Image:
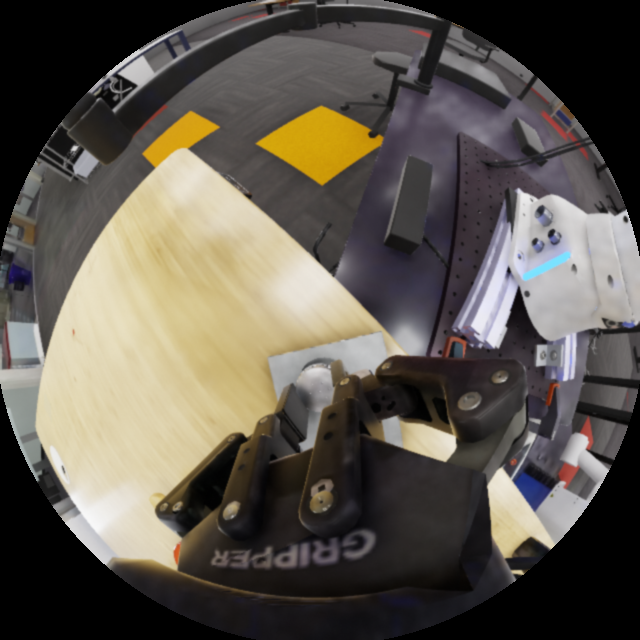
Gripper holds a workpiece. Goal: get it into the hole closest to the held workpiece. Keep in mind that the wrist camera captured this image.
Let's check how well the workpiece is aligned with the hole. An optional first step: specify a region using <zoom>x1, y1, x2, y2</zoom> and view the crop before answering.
<zoom>250, 330, 360, 440</zoom>
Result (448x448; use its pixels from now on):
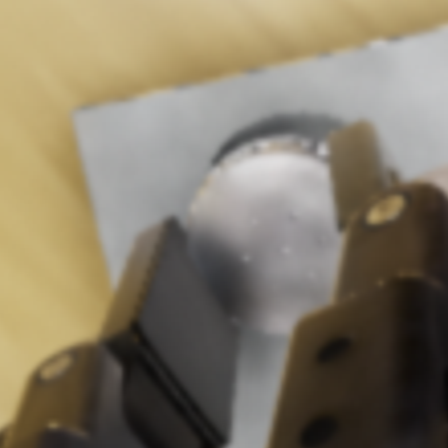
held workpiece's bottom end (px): (287, 227)
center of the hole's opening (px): (300, 215)
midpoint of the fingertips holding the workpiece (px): (279, 222)
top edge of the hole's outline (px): (300, 111)
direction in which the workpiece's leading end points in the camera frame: [0.05, -0.05, 1.00]
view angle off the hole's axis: 11.0 degrees
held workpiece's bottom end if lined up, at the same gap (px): (299, 229)
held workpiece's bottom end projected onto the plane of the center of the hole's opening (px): (289, 214)
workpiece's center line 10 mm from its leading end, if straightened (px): (285, 241)
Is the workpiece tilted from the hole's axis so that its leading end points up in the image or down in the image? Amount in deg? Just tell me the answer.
up, 7.8 degrees
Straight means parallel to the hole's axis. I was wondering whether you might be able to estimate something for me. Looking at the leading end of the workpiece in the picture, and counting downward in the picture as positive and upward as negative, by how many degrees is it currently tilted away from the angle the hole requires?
-7.8°
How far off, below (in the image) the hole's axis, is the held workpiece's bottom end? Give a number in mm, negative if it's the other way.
-0.3
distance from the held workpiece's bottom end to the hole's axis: 1.9 mm
